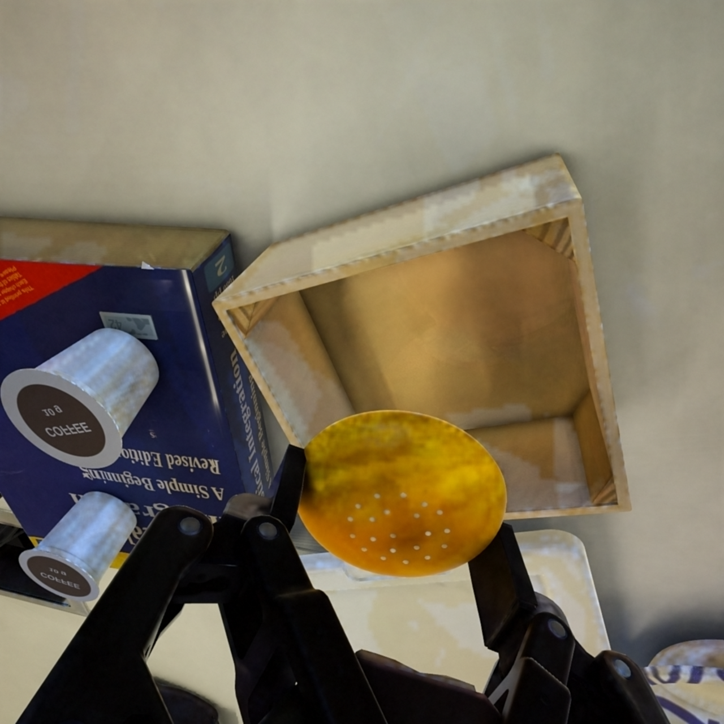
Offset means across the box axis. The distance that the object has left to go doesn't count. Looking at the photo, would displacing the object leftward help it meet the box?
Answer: No
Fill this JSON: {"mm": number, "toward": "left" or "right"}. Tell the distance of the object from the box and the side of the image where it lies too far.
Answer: {"mm": 5.3, "toward": "left"}
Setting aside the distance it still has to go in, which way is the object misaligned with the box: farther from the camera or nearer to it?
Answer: Farther
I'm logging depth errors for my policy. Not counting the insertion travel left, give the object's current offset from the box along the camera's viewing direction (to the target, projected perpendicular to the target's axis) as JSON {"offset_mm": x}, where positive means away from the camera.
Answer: {"offset_mm": 12.4}
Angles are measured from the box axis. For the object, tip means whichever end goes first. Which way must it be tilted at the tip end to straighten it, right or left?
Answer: right
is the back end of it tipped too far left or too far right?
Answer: right
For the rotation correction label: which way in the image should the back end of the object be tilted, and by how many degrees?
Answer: Left, 5°
